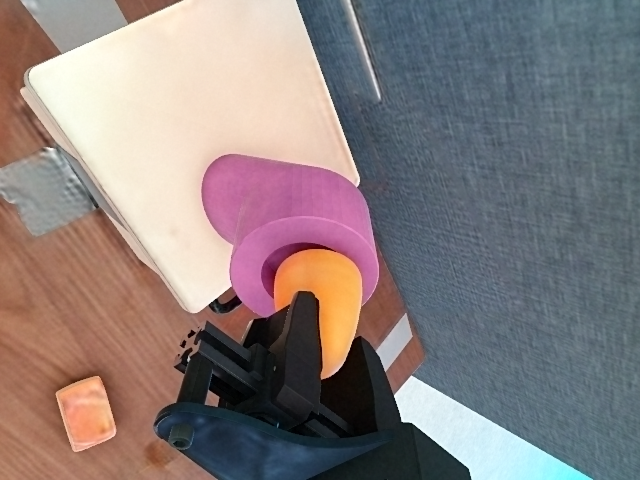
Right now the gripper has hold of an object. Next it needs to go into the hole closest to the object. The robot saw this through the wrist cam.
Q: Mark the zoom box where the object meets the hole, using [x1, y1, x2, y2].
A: [200, 180, 400, 380]
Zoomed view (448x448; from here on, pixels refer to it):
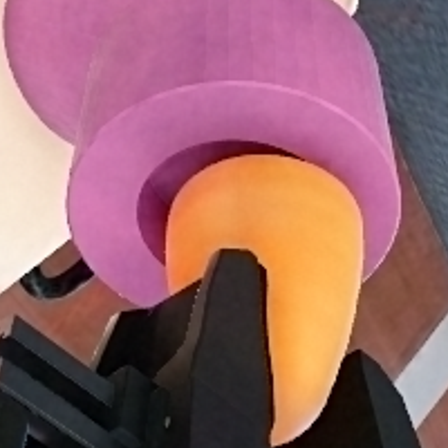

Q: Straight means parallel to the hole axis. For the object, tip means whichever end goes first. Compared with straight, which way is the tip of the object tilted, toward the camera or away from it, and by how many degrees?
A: Away from the camera, 3°

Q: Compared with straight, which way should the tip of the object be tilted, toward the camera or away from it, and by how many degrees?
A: Toward the camera, 3°
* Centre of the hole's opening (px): [234, 218]
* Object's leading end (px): [263, 230]
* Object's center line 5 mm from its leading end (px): [263, 248]
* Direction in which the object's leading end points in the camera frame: [0.00, -0.58, 0.81]
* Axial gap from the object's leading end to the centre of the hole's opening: 3.5 mm
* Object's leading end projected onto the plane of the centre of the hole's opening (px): [263, 217]
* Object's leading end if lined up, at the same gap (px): [234, 231]
